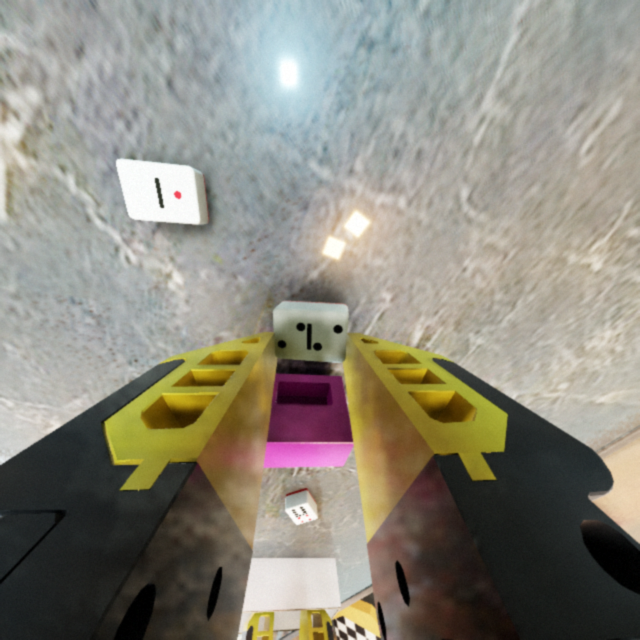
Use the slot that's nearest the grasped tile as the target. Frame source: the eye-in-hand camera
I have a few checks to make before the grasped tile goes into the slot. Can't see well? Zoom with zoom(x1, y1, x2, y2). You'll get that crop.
zoom(240, 270, 460, 490)
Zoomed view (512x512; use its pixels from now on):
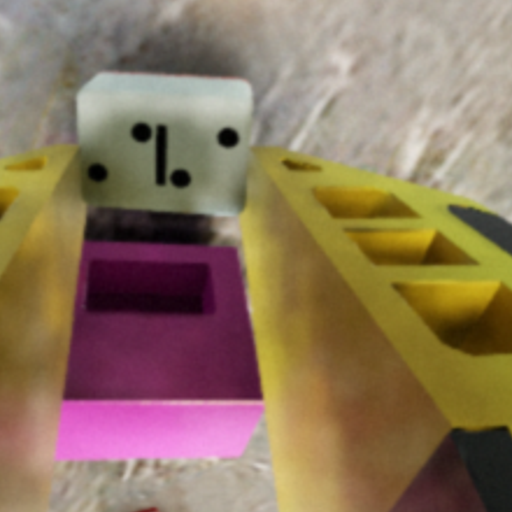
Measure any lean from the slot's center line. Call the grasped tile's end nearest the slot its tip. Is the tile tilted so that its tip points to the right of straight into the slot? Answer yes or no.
yes
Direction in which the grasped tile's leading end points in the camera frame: [-0.03, 0.95, 0.32]
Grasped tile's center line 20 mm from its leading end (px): (167, 92)
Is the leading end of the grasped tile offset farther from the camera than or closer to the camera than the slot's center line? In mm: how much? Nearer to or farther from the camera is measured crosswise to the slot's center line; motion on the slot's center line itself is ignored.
Closer, 5 mm
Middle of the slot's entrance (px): (150, 286)
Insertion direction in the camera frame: [-0.14, 0.80, 0.58]
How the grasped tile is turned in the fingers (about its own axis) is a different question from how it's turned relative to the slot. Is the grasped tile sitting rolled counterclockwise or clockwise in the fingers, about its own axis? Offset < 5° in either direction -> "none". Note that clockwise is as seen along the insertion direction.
Clockwise
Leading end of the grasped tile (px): (166, 196)
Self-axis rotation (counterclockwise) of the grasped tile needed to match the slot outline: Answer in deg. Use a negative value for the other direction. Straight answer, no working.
12
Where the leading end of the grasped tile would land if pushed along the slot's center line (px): (147, 305)
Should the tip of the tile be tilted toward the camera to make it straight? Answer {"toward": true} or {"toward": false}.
{"toward": false}
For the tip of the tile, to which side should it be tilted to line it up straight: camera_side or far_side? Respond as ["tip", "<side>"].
["tip", "far_side"]
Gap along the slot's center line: 34 mm
